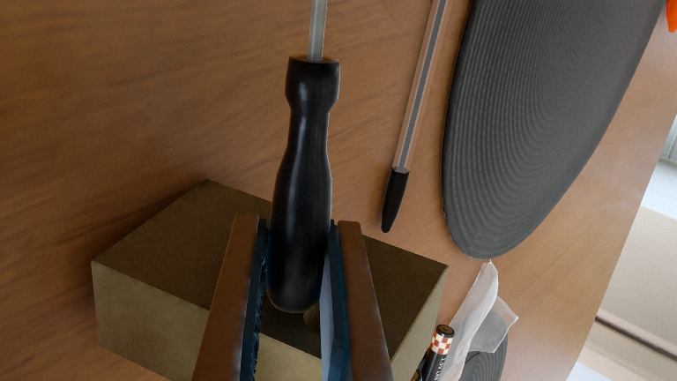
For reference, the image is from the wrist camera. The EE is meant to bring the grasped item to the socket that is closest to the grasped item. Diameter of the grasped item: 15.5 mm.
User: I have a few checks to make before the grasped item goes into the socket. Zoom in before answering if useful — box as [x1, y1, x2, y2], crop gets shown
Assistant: [150, 111, 420, 381]
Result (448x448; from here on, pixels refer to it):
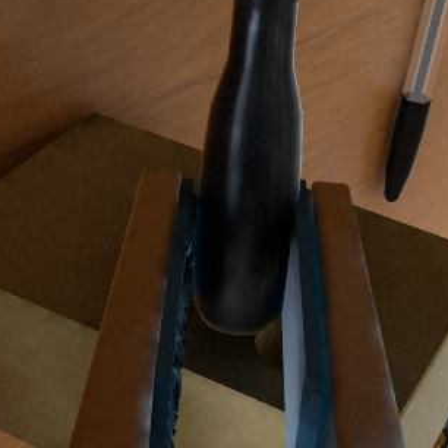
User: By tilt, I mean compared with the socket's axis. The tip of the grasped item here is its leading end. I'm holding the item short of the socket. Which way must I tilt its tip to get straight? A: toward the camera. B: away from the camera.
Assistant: B
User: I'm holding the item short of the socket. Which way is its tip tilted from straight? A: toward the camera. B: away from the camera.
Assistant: A
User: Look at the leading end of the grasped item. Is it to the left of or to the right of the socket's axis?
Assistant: left
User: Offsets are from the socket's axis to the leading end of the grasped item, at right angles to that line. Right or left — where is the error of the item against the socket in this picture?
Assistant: Left
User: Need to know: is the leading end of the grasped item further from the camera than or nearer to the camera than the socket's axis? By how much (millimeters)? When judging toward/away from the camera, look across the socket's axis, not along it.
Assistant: 0.2 mm further
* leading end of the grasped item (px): [237, 321]
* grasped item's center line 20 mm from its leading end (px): [247, 209]
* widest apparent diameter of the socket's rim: 100 px
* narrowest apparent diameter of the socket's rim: 67 px
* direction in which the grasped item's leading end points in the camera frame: [-0.10, 0.92, 0.37]
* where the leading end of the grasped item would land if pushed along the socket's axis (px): [236, 334]
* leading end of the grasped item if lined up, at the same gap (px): [307, 330]
